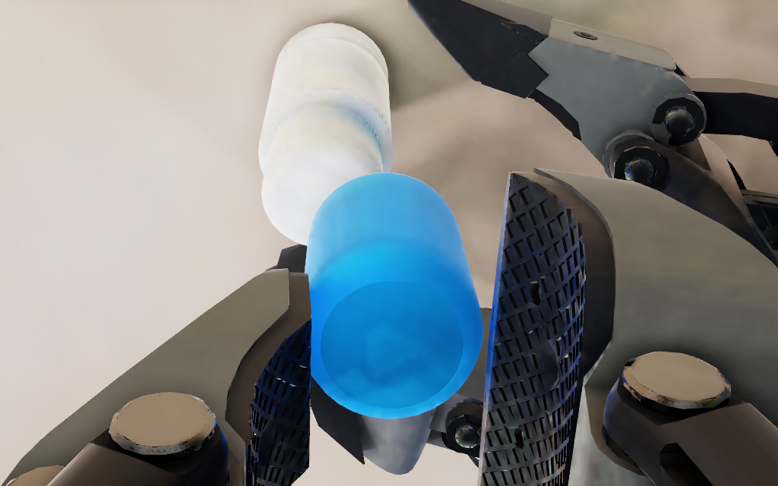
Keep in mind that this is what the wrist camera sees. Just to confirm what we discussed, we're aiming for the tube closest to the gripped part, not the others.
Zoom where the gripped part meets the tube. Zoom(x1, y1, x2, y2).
zoom(100, 26, 560, 486)
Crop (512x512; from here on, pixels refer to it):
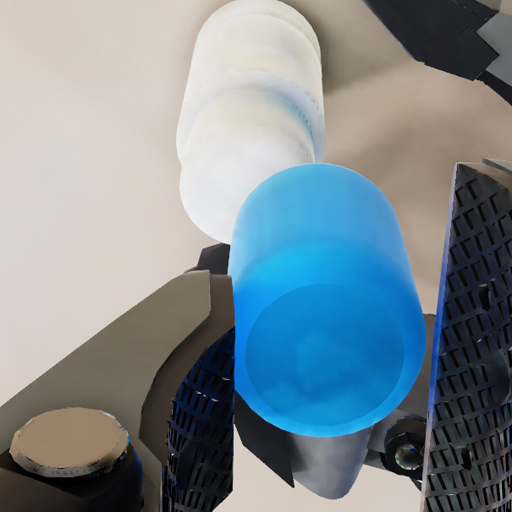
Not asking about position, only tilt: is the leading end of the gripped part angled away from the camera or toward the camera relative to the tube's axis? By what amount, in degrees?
away, 9.9°
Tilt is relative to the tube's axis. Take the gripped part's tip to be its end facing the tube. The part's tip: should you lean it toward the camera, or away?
toward
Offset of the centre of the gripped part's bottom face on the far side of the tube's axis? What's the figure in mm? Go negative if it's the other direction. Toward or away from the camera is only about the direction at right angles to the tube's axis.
-0.6
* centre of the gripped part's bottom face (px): (316, 243)
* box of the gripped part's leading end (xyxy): [232, 162, 400, 319]
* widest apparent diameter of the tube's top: 138 px
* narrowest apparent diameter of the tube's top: 120 px
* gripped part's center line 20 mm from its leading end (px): (320, 299)
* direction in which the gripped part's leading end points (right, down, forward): [-0.03, -0.36, 0.93]
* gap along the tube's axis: 16.6 mm
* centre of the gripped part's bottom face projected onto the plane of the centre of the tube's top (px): (314, 189)
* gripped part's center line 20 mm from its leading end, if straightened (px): (319, 322)
